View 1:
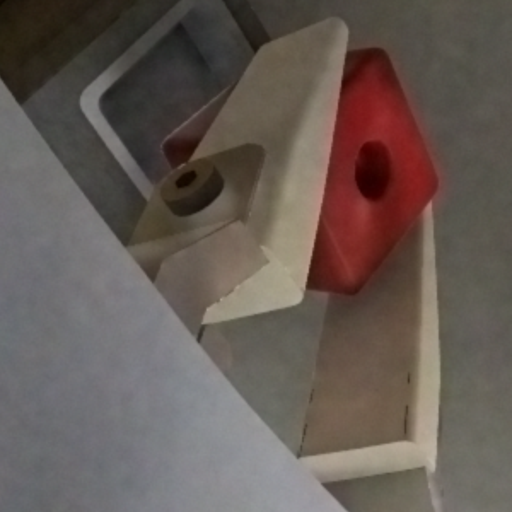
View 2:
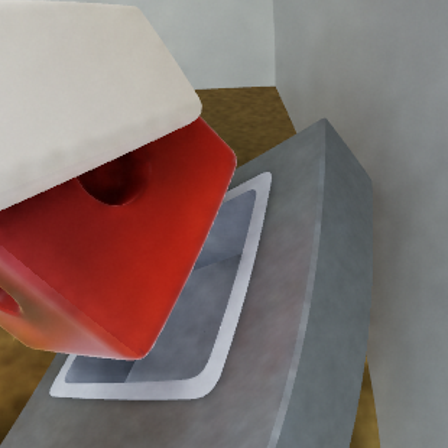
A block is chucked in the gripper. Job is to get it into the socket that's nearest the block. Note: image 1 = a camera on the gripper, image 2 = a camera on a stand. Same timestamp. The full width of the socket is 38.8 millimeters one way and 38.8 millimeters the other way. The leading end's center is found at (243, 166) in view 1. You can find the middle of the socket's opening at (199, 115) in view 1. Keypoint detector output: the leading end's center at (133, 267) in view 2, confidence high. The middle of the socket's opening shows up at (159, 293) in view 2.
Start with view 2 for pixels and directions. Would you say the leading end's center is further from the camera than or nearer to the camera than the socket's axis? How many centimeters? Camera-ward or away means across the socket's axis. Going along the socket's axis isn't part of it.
Nearer, 1.12 cm

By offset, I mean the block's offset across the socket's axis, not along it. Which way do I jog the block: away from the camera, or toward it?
away

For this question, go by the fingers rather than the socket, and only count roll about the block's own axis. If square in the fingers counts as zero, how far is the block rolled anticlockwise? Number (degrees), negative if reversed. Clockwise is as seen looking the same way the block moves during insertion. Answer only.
-8

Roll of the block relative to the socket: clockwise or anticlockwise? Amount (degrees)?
Clockwise, 8 degrees

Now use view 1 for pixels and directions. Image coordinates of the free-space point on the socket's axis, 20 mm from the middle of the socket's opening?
(262, 113)

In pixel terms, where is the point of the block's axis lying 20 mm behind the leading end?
(315, 168)

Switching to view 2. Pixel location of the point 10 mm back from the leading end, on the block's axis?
(87, 227)

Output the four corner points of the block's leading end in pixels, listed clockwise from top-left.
(123, 212), (245, 157), (149, 367), (32, 352)

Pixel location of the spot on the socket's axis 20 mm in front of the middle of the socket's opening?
(82, 228)

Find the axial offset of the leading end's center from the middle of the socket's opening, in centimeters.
1.25 cm

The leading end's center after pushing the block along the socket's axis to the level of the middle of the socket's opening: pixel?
(184, 310)

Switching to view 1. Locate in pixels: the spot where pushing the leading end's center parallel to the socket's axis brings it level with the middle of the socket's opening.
(205, 165)
